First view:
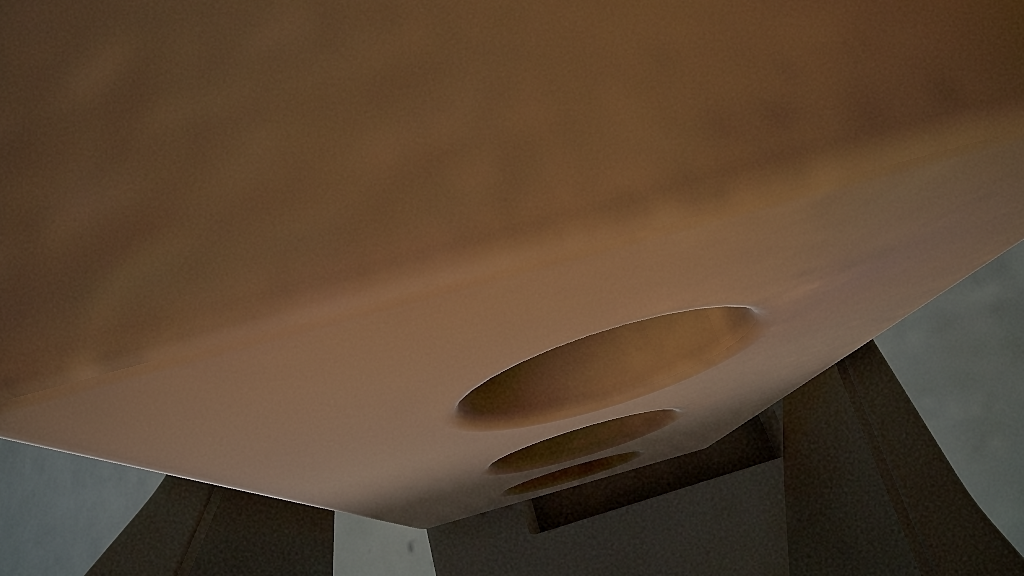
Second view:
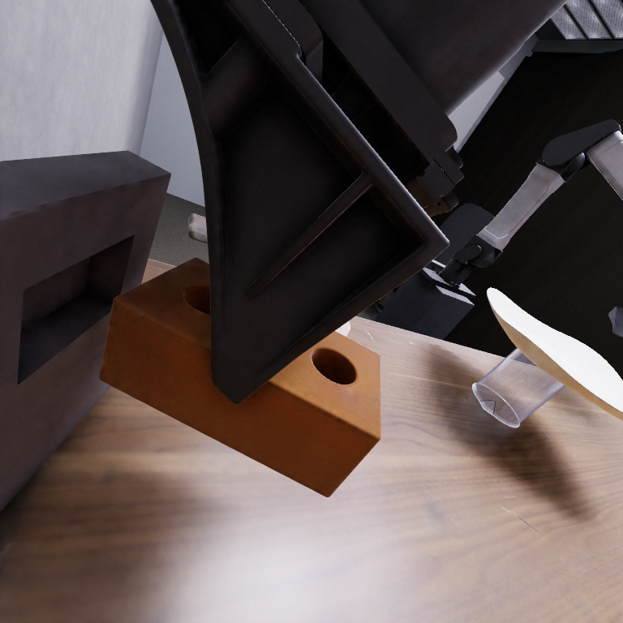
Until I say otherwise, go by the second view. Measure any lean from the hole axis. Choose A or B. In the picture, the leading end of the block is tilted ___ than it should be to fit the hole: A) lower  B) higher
B

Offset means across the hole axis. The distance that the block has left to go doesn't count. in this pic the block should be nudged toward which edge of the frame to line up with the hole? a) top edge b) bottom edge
b

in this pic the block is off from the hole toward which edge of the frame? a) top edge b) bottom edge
a

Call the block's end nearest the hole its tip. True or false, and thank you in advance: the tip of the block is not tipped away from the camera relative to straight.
False

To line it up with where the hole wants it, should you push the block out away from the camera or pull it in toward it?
Pull in

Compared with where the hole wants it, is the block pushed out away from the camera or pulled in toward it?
Pushed out
